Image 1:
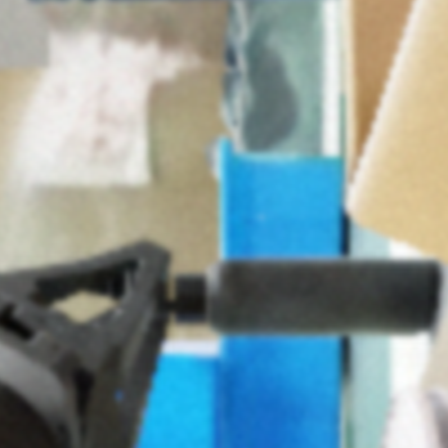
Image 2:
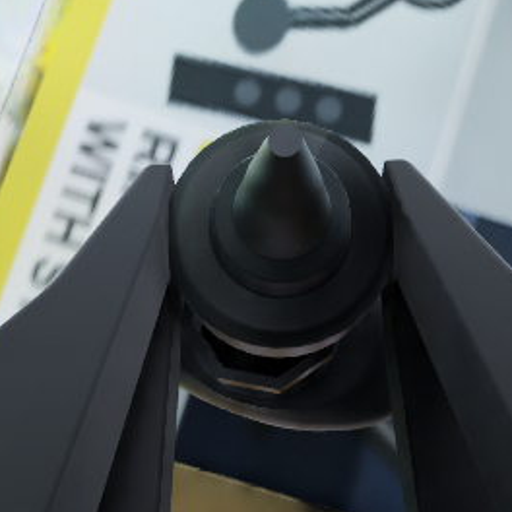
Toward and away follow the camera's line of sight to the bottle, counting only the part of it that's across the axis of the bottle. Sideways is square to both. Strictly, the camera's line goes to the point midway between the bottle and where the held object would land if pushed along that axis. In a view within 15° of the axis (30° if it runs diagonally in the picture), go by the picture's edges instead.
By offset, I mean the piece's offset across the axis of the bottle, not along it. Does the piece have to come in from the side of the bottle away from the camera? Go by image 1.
Yes
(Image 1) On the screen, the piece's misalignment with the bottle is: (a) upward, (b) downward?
(a) upward
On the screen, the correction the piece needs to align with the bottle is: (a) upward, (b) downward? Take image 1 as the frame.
(b) downward
